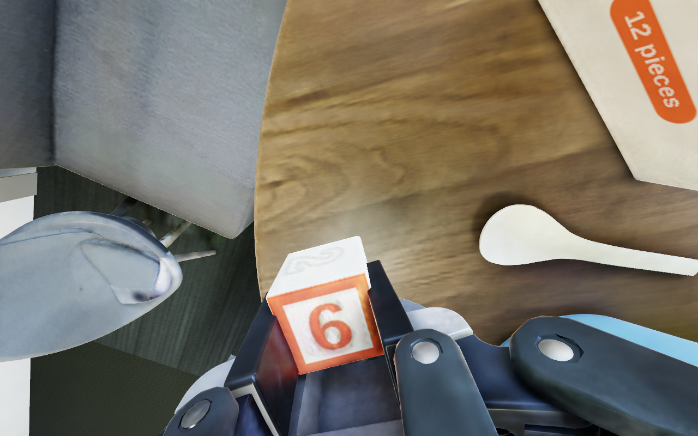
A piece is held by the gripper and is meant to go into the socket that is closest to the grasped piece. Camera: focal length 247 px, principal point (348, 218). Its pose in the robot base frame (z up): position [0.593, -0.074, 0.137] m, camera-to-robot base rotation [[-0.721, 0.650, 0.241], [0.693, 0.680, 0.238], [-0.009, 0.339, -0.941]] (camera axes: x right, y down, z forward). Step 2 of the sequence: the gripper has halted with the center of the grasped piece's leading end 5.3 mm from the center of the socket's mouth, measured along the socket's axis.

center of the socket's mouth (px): (355, 368)
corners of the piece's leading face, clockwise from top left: (310, 314), (377, 297), (390, 355), (297, 377)
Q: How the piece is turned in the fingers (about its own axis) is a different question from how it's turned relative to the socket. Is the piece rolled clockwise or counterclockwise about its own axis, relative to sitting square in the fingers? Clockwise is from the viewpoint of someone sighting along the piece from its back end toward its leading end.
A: clockwise
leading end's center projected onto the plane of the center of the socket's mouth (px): (346, 342)
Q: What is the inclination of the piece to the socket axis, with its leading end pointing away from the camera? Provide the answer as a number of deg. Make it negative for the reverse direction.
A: -4
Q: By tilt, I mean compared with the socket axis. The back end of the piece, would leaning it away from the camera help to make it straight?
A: No
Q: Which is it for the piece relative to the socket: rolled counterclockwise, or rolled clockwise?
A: counterclockwise
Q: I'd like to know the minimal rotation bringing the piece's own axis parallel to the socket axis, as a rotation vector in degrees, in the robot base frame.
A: [-3, 2, -2]
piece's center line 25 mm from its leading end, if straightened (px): (325, 274)
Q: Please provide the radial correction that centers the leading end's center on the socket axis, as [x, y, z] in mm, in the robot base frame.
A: [-2.6, 1.6, 11.2]
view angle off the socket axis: 40 deg
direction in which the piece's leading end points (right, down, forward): [0.26, 0.93, 0.26]
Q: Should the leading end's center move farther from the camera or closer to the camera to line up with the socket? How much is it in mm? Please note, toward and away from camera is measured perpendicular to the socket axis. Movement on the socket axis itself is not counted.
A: closer, 12 mm
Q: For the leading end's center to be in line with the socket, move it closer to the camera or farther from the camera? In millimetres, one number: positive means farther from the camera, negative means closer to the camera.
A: -12
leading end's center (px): (343, 331)
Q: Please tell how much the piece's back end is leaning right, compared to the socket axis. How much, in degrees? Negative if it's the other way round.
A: -1
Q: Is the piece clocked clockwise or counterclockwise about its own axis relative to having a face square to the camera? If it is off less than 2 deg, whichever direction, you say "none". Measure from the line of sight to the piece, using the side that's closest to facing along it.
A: clockwise
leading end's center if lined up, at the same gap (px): (351, 356)
